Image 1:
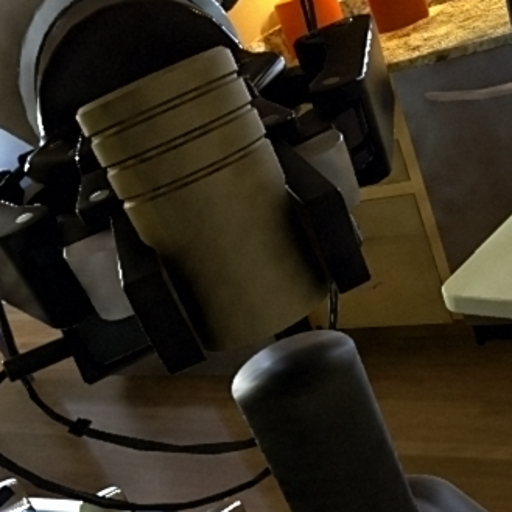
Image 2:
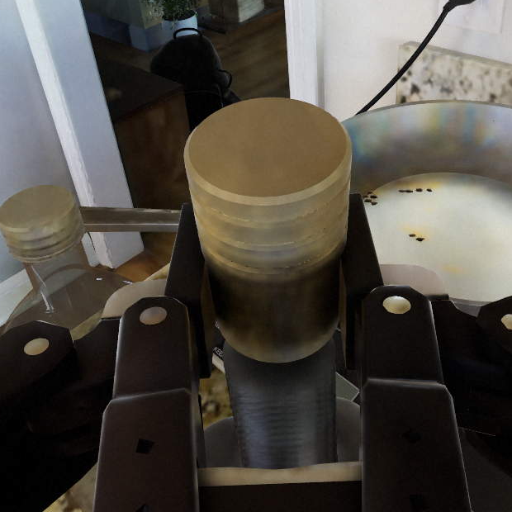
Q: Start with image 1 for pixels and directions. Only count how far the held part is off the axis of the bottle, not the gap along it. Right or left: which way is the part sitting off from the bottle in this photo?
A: left
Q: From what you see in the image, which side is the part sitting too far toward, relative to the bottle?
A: The left
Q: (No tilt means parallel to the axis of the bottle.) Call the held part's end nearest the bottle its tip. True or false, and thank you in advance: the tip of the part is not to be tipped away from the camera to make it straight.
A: False
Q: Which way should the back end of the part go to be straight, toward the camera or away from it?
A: Toward the camera, by 8°.
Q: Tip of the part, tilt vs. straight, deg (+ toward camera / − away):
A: 8°
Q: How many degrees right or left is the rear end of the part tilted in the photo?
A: 2° left.
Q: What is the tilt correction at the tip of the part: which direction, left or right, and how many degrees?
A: Left, 2°
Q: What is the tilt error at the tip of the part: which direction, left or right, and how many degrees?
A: Right, 2°
